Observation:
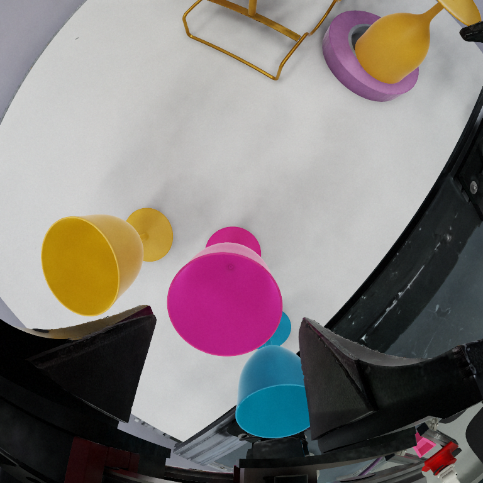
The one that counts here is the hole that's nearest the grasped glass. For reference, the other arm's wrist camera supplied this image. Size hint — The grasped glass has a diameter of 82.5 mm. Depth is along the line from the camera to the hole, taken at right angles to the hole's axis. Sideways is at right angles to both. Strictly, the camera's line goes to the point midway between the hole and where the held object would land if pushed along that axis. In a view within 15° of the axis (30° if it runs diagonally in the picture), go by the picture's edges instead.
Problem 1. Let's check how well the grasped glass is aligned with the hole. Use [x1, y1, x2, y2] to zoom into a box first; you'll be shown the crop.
[320, 10, 440, 130]
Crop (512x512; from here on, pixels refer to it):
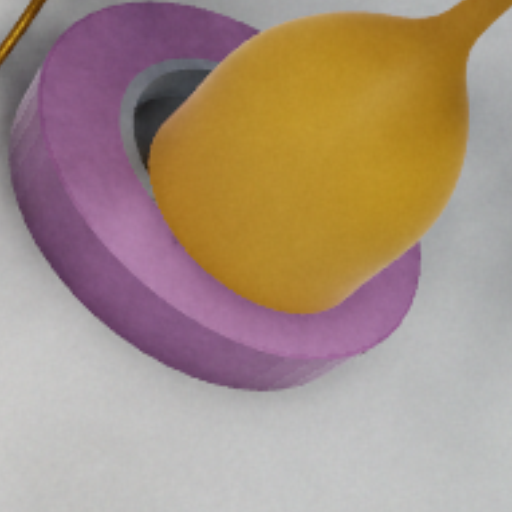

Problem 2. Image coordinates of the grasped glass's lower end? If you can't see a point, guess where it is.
(260, 205)

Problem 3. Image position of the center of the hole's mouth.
(245, 164)

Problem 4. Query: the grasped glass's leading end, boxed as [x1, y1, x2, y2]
[148, 106, 362, 314]

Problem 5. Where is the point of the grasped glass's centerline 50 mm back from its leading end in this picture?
(334, 137)

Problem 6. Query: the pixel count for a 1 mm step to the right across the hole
3.0

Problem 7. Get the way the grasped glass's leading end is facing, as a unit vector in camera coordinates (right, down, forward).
[0.02, -0.19, 0.98]

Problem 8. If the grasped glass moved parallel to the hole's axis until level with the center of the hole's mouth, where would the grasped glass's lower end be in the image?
(257, 207)

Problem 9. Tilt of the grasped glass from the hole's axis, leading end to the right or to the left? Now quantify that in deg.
0°

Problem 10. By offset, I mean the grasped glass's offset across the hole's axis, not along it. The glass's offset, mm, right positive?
13.1 mm

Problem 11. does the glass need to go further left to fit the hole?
yes

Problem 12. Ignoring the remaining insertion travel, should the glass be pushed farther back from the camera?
Yes.

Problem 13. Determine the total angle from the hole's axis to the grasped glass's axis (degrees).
1°
